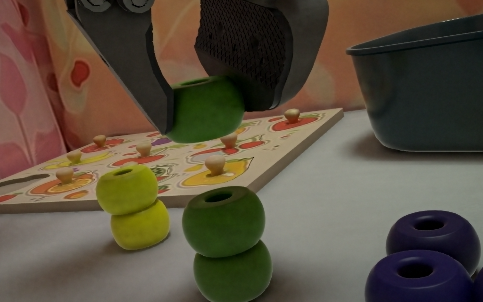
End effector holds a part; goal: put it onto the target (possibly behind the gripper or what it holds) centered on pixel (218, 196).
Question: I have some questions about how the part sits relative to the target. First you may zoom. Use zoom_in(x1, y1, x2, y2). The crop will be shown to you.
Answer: zoom_in(70, 70, 290, 290)
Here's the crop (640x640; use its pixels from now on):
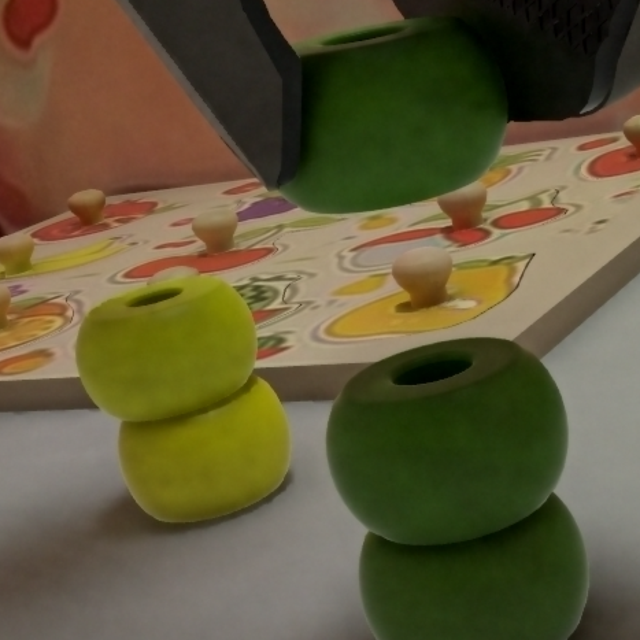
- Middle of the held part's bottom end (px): (394, 187)
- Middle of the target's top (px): (431, 367)
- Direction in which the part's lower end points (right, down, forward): [0.18, 0.95, 0.25]
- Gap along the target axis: 23.9 mm
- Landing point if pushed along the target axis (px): (436, 371)
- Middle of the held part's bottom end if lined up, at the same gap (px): (388, 186)

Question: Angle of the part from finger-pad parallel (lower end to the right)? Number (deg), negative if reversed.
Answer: -0.6

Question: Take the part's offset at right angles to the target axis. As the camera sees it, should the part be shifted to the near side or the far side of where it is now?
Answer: the far side

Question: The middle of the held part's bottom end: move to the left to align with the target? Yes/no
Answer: Yes

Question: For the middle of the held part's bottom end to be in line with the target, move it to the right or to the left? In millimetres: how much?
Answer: Left, 0.6 mm

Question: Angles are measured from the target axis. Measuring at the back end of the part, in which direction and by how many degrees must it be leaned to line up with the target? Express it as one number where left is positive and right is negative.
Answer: +1.5°

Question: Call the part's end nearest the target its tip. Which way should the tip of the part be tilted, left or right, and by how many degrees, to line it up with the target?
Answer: Right, 1.5 degrees

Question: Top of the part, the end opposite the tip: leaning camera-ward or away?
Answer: Camera-ward

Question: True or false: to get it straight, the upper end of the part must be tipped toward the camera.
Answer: False
